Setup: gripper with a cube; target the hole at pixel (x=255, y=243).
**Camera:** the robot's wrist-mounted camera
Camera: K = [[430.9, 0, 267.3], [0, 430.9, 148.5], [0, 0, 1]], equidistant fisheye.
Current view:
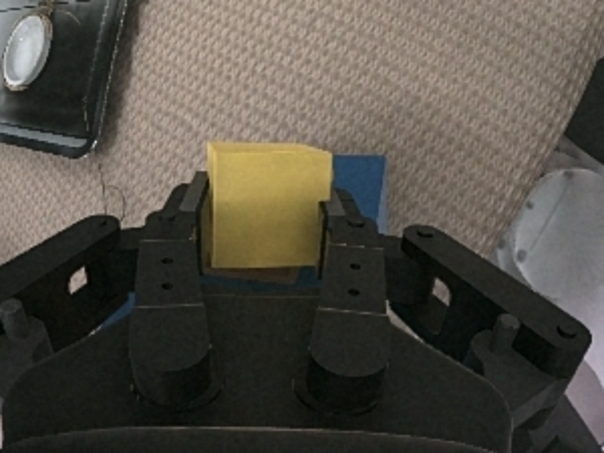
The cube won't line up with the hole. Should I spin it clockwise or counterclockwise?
Spin it 29° clockwise.

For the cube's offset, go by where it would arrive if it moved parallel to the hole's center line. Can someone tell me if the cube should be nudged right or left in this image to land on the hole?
It should be nudged left.

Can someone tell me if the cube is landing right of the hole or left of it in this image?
It's landing right of it.

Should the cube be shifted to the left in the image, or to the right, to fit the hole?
It should be shifted to the left.

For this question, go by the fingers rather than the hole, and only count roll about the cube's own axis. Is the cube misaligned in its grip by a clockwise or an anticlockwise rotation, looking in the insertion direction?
Anticlockwise

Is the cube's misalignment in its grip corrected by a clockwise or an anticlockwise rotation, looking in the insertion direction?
Clockwise

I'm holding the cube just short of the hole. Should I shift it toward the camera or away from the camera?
I should shift it away from the camera.

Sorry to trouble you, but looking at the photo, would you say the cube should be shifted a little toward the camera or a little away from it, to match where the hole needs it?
away

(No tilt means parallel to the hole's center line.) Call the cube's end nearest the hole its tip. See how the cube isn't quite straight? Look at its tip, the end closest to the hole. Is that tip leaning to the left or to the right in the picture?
Left

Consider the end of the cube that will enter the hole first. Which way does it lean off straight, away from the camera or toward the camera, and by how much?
Toward the camera, 18°

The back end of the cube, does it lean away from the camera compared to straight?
Yes
